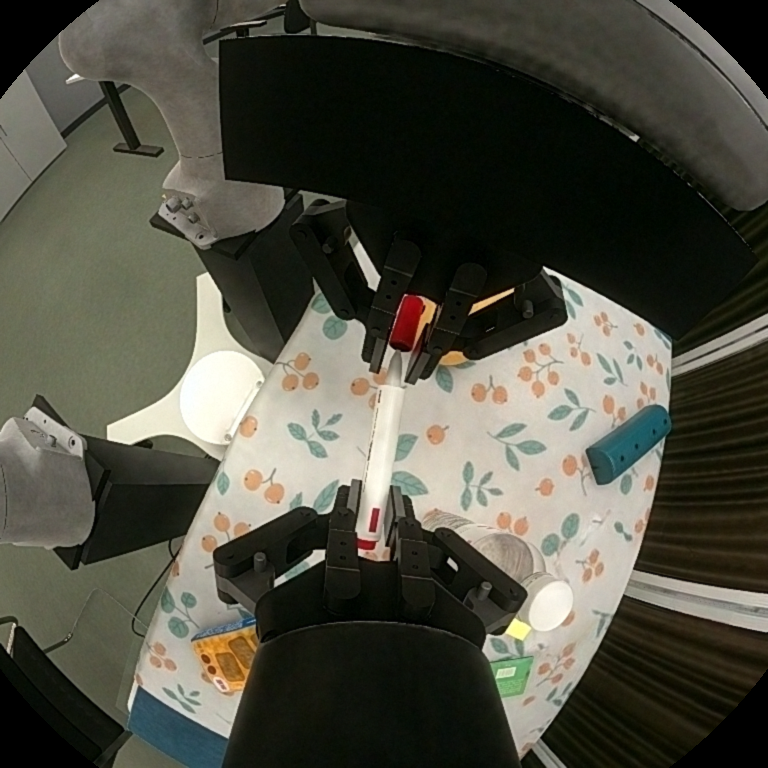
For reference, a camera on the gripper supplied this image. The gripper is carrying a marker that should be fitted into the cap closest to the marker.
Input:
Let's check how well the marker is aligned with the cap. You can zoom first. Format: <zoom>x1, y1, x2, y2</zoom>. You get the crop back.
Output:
<zoom>350, 320, 450, 420</zoom>
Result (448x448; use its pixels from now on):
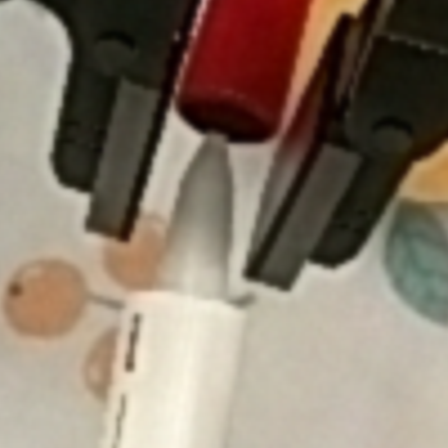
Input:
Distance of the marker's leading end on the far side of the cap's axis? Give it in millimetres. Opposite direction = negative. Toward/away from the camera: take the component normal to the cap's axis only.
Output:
-0.5
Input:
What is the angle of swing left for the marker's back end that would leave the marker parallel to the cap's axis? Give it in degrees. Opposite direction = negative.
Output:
6
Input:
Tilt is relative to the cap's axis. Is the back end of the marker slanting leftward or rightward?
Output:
It slants rightward.
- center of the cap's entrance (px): [224, 122]
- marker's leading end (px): [216, 135]
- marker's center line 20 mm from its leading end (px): [194, 266]
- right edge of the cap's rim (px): [269, 135]
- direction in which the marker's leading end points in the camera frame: [0.16, -0.96, 0.22]
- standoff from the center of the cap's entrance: 2.5 mm
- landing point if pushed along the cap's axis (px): [220, 120]
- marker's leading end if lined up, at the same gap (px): [220, 138]
